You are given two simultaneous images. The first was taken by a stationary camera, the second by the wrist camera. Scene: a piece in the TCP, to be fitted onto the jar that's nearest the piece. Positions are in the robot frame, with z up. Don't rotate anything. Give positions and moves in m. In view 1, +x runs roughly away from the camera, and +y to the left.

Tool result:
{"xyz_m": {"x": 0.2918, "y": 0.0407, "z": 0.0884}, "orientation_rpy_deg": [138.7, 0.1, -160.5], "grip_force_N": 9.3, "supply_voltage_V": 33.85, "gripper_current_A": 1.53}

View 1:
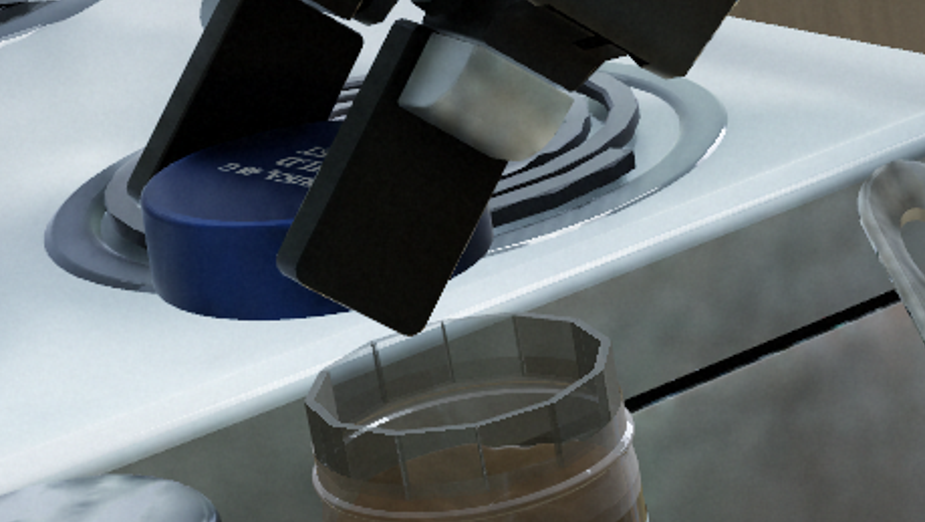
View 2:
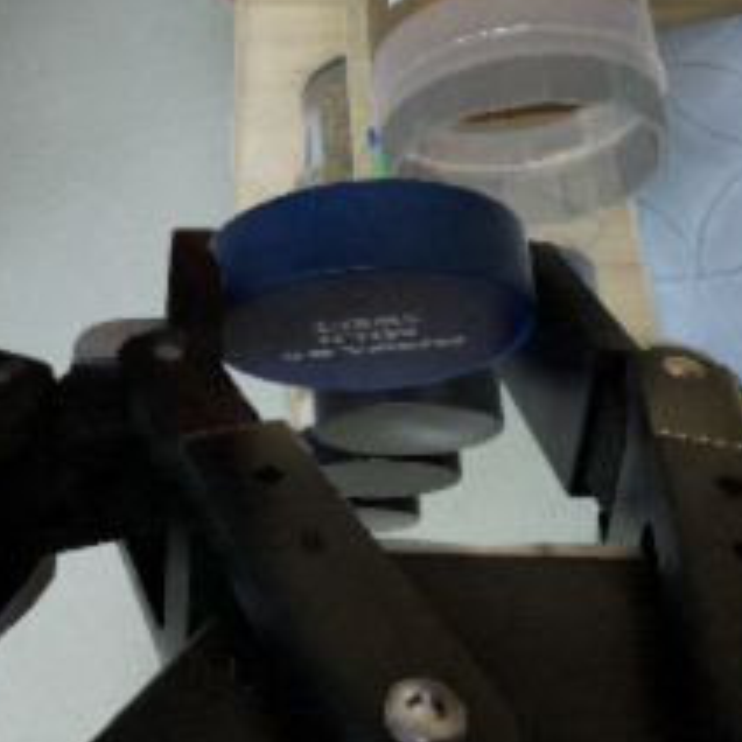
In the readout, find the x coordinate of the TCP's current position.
0.2918

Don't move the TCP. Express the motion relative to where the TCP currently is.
{"x": 0.0000, "y": 0.0000, "z": 0.0000}

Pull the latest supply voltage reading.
33.85 V

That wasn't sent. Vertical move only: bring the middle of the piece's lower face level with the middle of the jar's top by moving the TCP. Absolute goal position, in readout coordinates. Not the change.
{"x": 0.2918, "y": 0.0407, "z": 0.0758}
